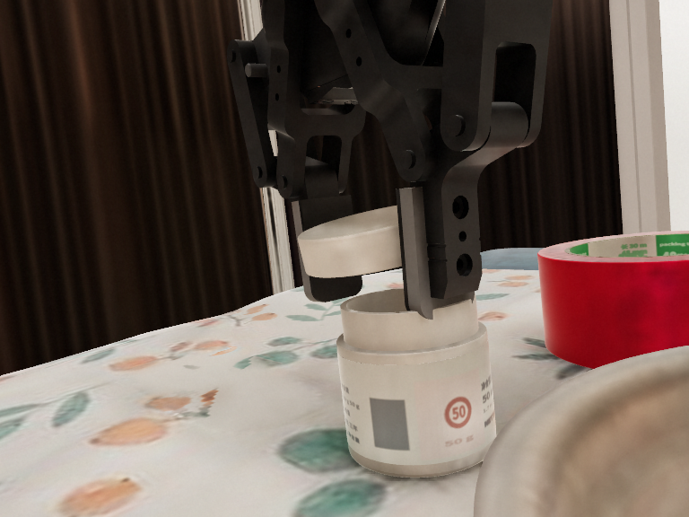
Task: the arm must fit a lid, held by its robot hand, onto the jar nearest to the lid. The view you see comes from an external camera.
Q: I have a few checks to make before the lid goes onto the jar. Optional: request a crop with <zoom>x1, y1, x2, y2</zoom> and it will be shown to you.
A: <zoom>200, 160, 480, 440</zoom>
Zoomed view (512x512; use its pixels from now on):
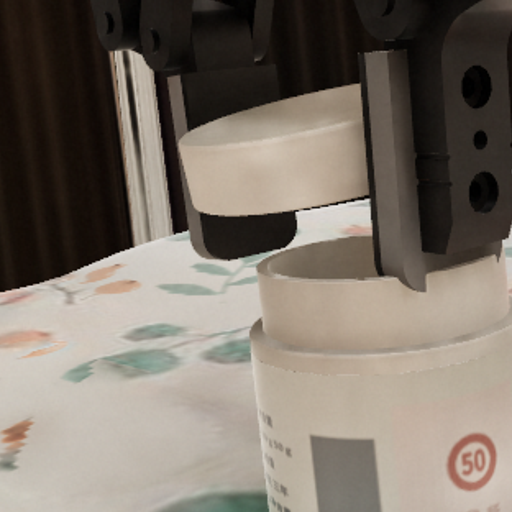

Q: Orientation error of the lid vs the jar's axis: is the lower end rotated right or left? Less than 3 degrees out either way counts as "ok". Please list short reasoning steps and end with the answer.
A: Lower end at [330, 173]
10 mm back along its center line: [318, 119]
If it were straight, that would be at [324, 118]
The difference has a component of 5.9 px left
At about 5.56 px/mm, that's 5.9 / 5.56 = 1.1 mm
Its tail end leans asin(1.1 / 10) = 6° that way, so its lower end points right
So: Right

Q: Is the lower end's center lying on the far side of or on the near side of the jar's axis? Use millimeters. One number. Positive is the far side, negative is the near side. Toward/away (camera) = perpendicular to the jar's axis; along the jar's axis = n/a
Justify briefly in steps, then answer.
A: Lower end at [330, 173], jar at [378, 253]
Gap along the axis ≈ 13.9 mm
Pushed straight on, it lands at [337, 248]
Its miss has a component of 9.1 px to the far side
Scale that way ≈ 1.02 px/mm
Offset = 9.1 / 1.02 = 8.9 mm
So: 8.9

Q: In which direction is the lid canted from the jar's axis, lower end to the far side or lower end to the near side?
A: Far side

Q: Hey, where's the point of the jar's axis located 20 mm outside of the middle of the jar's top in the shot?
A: [366, 139]

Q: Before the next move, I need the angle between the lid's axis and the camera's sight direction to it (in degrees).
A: 79 degrees

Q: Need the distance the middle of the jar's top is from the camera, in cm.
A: 18.5 cm
